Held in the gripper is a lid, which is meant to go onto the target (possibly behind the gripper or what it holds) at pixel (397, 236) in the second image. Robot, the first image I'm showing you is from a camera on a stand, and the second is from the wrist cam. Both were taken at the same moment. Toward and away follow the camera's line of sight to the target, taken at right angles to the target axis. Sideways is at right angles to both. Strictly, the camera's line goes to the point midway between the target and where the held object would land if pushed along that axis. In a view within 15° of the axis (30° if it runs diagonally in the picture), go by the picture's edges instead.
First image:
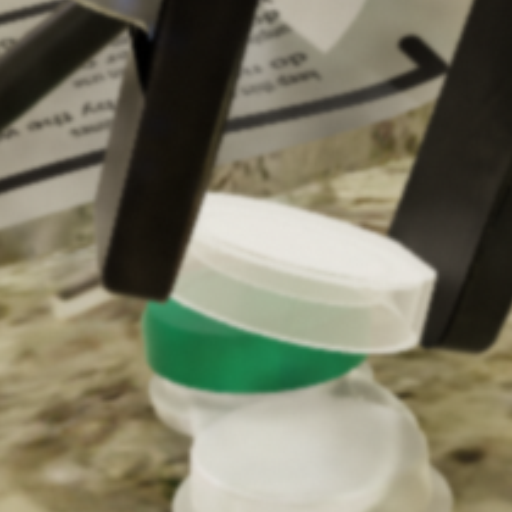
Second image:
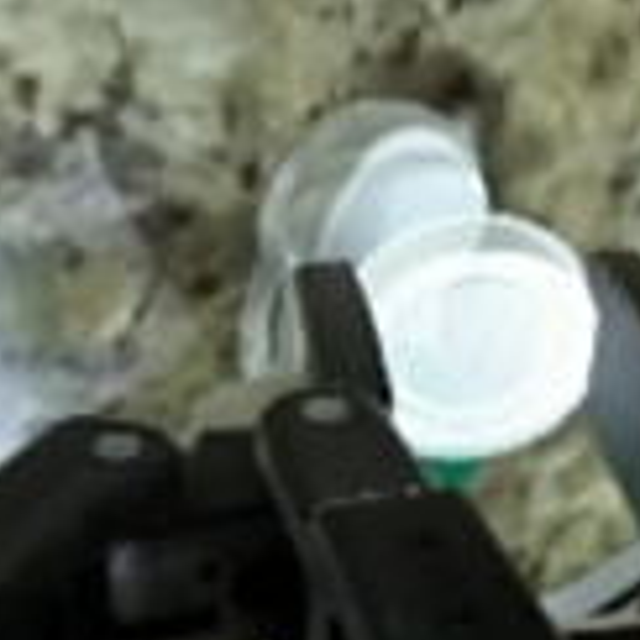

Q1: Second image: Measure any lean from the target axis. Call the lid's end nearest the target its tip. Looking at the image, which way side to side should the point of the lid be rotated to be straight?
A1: Left

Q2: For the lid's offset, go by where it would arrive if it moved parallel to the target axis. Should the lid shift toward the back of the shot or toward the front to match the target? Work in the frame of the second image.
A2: Toward the front

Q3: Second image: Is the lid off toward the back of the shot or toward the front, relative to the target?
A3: Toward the back
